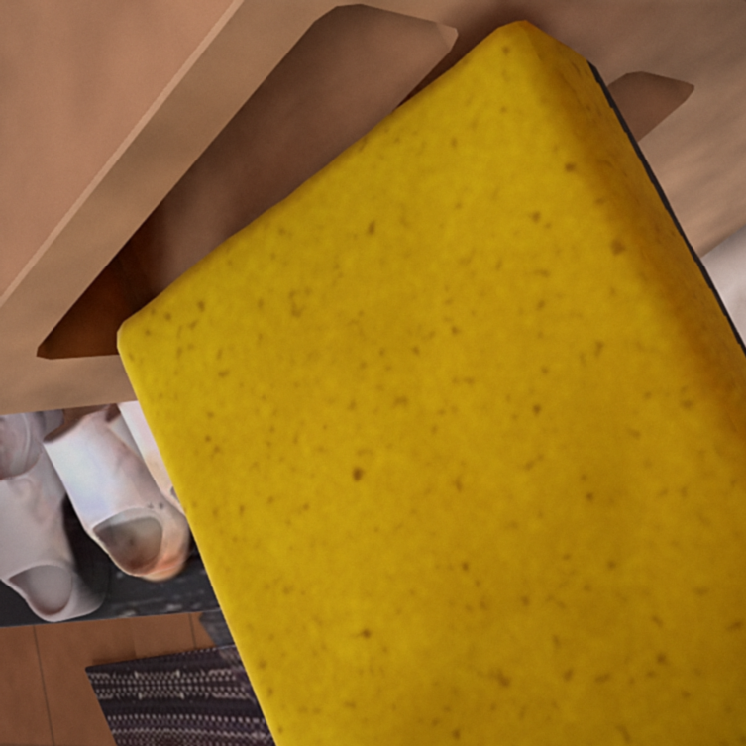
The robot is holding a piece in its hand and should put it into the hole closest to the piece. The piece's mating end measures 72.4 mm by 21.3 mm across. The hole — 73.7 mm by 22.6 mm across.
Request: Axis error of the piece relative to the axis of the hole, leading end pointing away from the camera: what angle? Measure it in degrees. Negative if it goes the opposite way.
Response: -1.0
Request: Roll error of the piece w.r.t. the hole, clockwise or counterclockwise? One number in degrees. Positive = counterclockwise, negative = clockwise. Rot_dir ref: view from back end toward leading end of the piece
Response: -11.0
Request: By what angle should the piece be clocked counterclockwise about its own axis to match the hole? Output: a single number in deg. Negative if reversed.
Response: 11.0
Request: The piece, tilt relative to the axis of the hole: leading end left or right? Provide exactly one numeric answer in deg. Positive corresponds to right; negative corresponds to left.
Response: 1.2
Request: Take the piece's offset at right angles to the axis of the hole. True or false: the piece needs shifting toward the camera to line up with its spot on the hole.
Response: True
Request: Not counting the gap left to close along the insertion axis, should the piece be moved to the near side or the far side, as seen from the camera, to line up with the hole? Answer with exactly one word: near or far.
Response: near
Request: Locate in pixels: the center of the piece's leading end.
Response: (335, 191)
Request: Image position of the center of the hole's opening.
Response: (231, 207)
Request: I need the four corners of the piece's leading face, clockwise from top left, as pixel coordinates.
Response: (105, 324), (510, 3), (582, 48), (204, 332)
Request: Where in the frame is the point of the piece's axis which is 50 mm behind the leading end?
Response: (498, 537)
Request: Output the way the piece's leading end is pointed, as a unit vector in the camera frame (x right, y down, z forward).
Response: [-0.43, -0.87, 0.24]
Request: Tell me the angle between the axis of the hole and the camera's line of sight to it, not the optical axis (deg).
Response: 62.4°
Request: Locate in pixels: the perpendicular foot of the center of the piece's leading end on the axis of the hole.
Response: (242, 229)
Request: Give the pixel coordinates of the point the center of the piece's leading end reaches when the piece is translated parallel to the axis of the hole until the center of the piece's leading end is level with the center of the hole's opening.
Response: (324, 169)
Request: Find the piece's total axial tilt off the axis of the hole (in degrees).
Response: 1.6°
